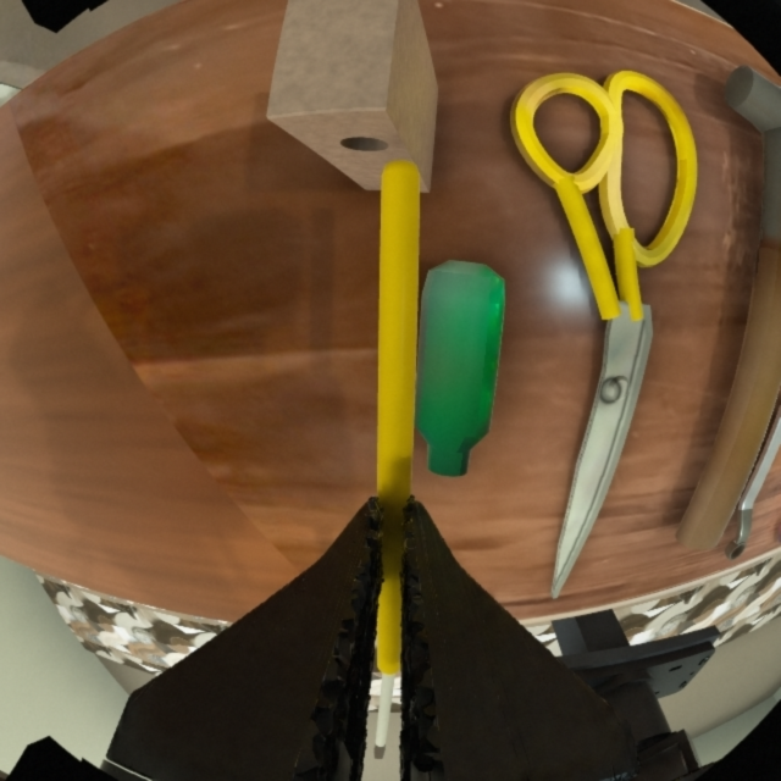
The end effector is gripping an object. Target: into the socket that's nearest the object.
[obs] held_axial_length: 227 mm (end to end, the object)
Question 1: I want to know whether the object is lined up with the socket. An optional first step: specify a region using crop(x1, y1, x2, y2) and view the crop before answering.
crop(300, 60, 510, 270)
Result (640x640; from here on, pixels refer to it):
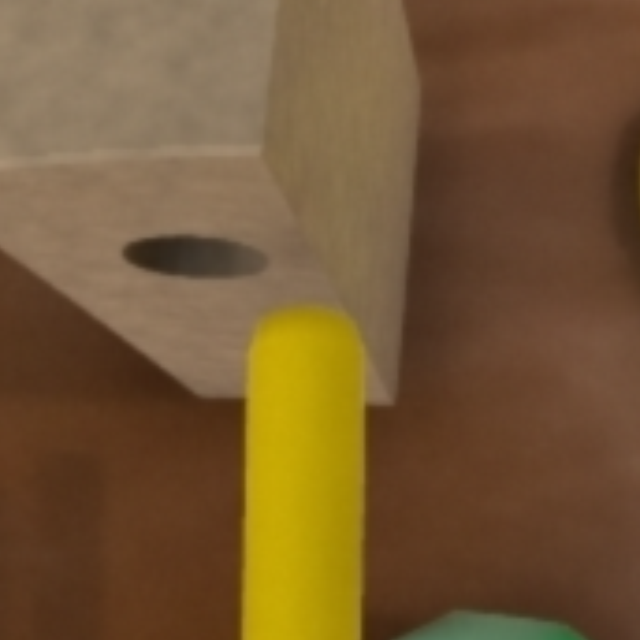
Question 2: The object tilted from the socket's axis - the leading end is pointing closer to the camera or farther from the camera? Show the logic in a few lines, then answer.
If it were straight, the object would be seen about 74° from end-on
It's seen about 70° from end-on
Its tail end leans 74 - 70 = 4° closer to the camera, so its leading end points farther from the camera
So: Farther
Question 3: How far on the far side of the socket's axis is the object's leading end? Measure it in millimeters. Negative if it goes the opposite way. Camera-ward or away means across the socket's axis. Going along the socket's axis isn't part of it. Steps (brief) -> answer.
Leading end at [307, 314], socket at [195, 258]
Gap along the axis ≈ 5.8 mm
Pushed straight in, it lands at [314, 239]
Its miss has a component of 28.1 px closer to the camera
Scale that way ≈ 4.14 px/mm
Offset = 28.1 / 4.14 = 6.8 mm
So: -6.8
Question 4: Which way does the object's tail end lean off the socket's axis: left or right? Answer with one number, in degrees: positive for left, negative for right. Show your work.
Leading end at [307, 314]
10 mm back along its center line: [303, 447]
If it were straight, that would be at [295, 449]
The difference has a component of 7.3 px right
At about 14.58 px/mm, that's 7.3 / 14.58 = 0.5 mm
Its tail end leans asin(0.5 / 10) = 3° that way, so its leading end points left
So: -3
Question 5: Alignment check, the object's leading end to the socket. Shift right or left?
Left
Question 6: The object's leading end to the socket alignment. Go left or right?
Left
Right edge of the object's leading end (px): [359, 317]
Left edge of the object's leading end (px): [255, 311]
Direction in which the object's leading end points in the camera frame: [0.03, -0.97, -0.24]
